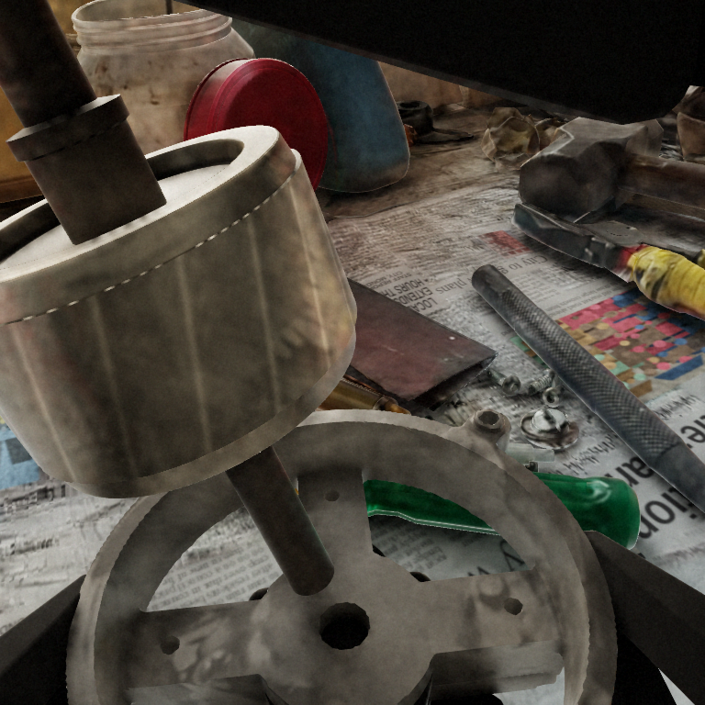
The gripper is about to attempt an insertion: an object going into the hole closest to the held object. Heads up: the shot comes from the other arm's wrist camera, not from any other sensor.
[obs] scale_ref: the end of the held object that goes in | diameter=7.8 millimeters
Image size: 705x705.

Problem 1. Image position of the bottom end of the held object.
(312, 575)

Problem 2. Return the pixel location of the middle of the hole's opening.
(344, 625)

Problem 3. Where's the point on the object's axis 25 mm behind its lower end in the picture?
(253, 466)

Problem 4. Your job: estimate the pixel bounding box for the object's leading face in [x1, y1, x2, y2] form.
[290, 556, 334, 595]

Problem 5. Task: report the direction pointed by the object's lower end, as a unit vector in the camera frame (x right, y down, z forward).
[0.32, 0.81, 0.49]

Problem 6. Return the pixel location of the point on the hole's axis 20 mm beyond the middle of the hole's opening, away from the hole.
(337, 546)

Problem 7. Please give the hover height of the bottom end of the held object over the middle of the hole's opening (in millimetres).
4.5

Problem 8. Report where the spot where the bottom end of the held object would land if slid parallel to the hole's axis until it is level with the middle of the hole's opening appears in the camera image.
(314, 592)

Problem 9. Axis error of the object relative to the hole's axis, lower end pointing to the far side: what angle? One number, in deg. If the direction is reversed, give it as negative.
-7

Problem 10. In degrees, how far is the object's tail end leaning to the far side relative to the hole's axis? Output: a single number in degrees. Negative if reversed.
+7

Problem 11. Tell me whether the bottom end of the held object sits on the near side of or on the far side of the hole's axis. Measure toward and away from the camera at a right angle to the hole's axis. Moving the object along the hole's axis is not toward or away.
Far side

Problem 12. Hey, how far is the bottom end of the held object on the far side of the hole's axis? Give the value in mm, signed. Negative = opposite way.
+6.8

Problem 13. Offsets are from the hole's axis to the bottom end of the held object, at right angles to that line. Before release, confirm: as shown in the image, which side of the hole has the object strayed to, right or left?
Left
